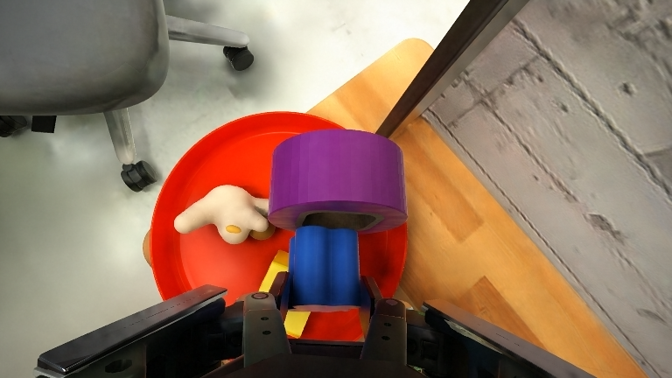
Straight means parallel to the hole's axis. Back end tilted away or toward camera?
toward

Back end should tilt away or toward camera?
away

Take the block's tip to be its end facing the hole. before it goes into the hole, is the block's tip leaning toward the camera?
no

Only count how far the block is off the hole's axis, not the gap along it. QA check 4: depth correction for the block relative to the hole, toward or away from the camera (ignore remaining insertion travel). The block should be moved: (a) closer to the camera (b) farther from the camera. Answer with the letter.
a

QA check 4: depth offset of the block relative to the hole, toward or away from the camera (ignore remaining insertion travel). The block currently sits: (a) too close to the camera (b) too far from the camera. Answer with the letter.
b

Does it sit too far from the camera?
Yes.

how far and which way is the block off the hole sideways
8.3 mm left

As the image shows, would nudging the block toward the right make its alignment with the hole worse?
No
